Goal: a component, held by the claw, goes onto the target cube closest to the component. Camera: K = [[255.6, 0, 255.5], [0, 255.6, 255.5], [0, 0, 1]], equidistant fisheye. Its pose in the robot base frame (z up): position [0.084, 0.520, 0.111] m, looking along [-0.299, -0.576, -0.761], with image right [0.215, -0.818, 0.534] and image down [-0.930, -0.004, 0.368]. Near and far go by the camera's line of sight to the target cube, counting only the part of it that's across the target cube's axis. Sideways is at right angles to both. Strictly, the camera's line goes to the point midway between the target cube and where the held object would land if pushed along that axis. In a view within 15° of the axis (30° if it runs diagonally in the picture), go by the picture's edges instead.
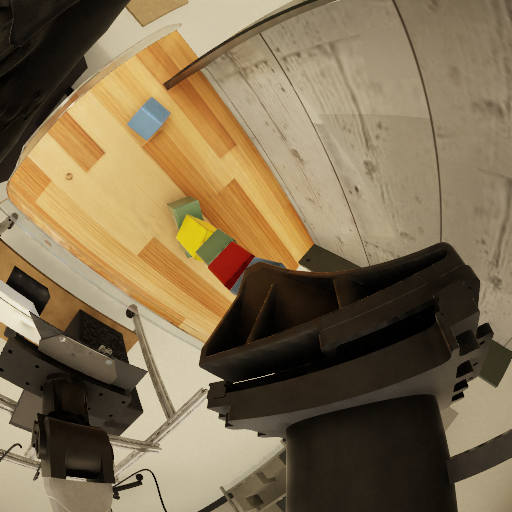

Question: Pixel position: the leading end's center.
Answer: [254, 285]
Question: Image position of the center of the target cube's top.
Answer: [249, 280]
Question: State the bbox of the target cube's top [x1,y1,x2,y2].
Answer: [222, 253, 272, 305]
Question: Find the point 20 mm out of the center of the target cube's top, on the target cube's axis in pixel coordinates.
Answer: [264, 294]
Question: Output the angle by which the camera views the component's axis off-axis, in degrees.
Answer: 37°
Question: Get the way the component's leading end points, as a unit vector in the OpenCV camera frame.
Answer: [-0.56, -0.13, 0.82]
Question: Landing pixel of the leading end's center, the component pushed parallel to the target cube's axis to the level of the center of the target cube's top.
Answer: [249, 280]
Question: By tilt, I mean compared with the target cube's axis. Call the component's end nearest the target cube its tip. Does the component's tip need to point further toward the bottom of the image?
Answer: No
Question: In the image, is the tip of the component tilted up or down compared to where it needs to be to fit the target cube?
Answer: down
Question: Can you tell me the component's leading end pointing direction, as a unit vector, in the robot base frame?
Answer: [-0.25, -0.01, -0.97]
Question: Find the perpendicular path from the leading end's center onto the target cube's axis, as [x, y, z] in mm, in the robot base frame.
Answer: [0.0, 0.2, 0.0]
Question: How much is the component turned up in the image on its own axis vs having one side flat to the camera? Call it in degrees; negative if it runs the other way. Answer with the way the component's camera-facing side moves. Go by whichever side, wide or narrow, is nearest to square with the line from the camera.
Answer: +17
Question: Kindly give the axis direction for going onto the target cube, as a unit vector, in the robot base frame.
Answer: [0.00, 0.00, -1.00]
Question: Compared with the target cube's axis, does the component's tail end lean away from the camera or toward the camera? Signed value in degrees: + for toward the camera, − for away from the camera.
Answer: +9
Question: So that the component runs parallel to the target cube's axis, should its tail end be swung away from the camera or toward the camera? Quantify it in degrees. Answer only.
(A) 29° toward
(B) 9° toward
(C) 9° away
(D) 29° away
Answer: C
